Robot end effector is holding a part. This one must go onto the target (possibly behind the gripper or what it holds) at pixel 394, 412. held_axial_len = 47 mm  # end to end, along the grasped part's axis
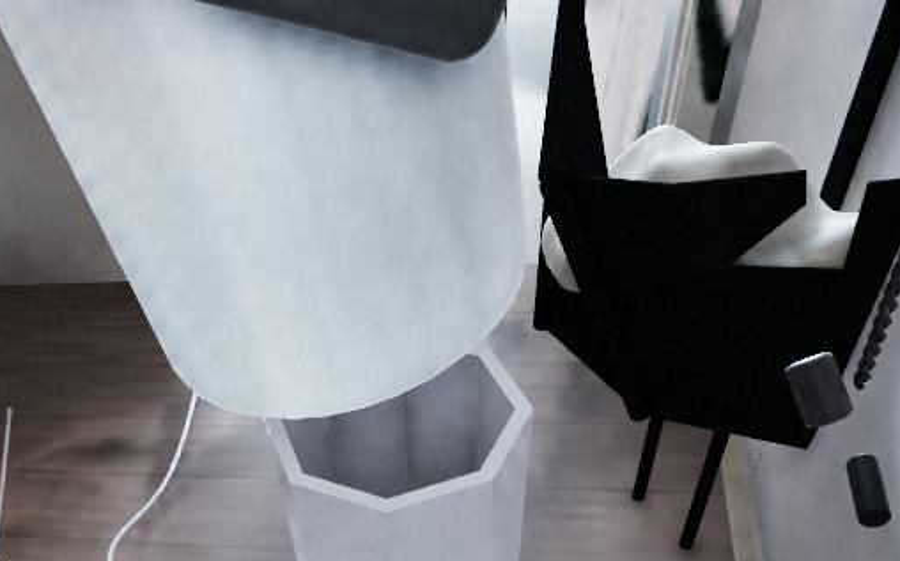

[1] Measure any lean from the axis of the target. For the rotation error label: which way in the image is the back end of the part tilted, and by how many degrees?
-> Left, 9°

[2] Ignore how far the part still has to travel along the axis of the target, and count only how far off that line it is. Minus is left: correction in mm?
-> 4 mm

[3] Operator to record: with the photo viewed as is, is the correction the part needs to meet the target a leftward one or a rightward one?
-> Rightward

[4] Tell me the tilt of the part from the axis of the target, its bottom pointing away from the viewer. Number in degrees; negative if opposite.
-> -1

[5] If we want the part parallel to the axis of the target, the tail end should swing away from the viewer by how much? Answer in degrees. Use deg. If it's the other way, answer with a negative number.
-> -1

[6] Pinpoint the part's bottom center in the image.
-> (343, 306)

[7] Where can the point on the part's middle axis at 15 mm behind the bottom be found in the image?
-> (289, 129)

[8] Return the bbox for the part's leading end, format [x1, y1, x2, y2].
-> [180, 205, 525, 431]

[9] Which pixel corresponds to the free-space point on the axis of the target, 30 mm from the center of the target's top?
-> (369, 71)

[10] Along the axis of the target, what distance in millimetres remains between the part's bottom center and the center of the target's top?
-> 12 mm

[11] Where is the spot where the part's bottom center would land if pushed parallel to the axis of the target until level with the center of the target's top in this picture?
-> (356, 416)

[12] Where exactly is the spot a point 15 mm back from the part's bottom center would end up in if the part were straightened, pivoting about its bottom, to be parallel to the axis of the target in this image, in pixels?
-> (321, 123)
